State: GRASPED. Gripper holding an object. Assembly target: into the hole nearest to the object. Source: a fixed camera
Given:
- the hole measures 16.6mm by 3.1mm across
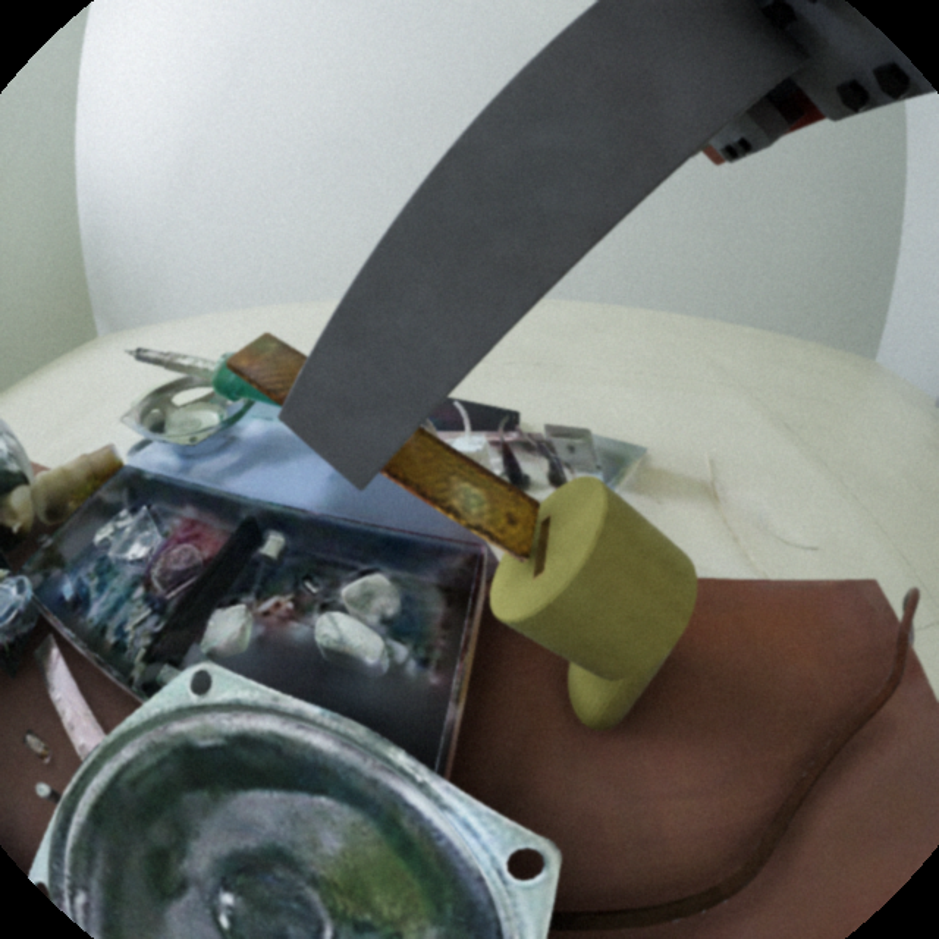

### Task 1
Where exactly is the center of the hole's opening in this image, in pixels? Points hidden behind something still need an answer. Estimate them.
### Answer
(542, 544)
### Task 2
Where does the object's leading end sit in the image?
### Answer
(535, 534)
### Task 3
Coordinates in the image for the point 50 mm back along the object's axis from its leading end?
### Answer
(326, 402)
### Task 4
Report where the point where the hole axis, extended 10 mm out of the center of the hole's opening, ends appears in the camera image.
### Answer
(503, 516)
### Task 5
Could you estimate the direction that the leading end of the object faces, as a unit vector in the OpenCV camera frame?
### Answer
[0.84, 0.53, 0.08]
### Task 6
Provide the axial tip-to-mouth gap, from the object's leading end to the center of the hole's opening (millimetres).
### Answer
0.9 mm
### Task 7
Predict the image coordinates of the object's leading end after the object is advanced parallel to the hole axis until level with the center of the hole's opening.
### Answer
(538, 536)
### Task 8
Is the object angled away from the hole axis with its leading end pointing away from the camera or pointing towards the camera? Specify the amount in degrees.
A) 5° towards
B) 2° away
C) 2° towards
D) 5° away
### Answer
A
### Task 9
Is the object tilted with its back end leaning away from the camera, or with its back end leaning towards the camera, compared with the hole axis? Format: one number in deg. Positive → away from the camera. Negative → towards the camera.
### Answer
+5
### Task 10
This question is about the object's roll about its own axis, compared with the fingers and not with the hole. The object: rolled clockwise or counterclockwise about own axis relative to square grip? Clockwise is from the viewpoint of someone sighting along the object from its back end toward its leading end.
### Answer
clockwise
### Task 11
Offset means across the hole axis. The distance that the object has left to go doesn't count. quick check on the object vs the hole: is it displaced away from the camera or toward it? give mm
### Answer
away from the camera, 4.1 mm
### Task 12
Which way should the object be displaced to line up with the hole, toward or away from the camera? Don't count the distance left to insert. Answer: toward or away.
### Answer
toward
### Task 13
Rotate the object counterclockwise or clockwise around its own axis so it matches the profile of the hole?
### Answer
counterclockwise
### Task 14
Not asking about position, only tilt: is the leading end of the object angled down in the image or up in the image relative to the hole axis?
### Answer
up
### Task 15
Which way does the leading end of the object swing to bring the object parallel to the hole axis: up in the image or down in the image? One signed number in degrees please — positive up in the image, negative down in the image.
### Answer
-4
